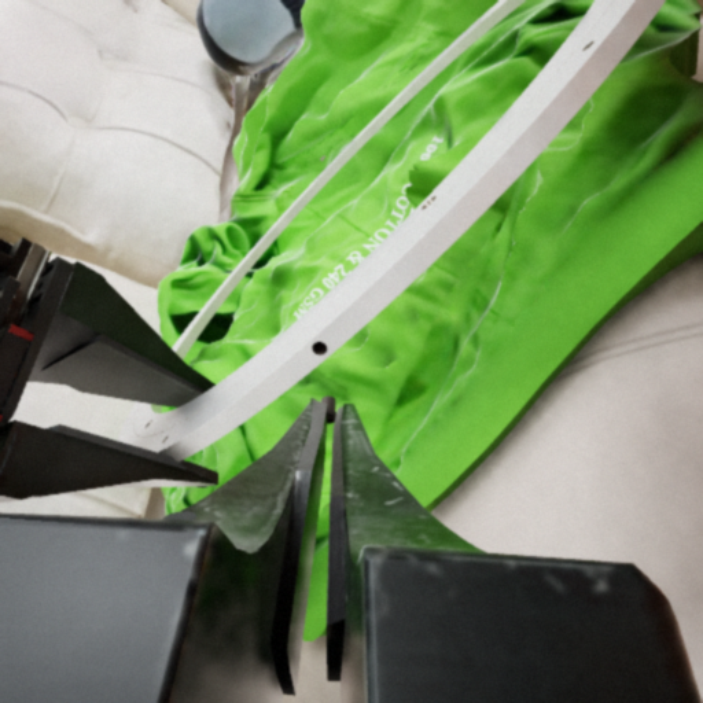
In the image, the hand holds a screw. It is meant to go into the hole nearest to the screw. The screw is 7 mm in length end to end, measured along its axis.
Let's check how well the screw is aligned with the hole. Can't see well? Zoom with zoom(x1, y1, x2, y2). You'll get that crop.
zoom(270, 330, 410, 470)
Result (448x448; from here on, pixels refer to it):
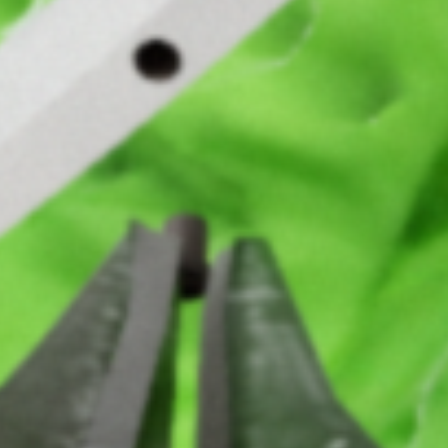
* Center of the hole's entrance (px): (157, 60)
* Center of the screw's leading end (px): (185, 229)
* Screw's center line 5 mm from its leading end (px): (184, 269)
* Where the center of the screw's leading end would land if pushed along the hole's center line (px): (193, 174)
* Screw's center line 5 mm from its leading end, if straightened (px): (181, 261)
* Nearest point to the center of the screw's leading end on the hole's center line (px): (148, 111)

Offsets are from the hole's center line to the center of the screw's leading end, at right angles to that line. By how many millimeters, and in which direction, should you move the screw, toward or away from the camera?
12 mm toward the camera

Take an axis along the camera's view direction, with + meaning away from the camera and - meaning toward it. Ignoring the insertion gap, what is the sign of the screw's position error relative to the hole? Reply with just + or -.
+

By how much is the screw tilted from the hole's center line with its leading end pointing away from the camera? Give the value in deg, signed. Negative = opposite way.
-9
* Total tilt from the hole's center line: 11°
